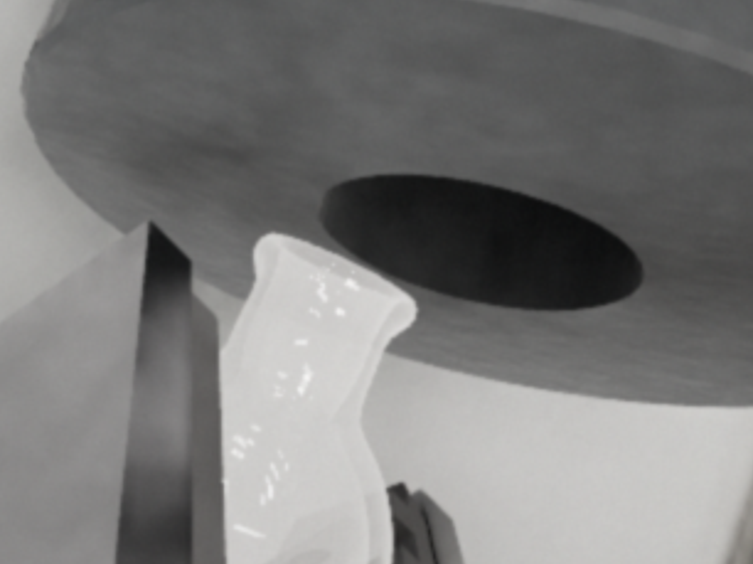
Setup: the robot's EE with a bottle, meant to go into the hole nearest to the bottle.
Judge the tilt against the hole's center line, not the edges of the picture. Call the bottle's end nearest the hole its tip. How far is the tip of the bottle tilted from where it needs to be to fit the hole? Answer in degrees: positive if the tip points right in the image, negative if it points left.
+10.1°
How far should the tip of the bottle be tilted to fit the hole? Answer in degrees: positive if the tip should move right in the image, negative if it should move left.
-10.1°
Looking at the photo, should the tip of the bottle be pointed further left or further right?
It should be pointed further left.
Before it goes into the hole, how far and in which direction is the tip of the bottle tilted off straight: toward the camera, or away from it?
10.7° toward the camera
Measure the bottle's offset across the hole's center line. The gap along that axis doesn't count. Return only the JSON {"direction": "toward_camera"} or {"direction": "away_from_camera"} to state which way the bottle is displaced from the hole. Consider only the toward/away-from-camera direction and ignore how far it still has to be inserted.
{"direction": "toward_camera"}
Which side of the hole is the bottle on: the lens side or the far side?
the lens side
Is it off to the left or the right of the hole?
left
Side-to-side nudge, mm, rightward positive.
7.5 mm
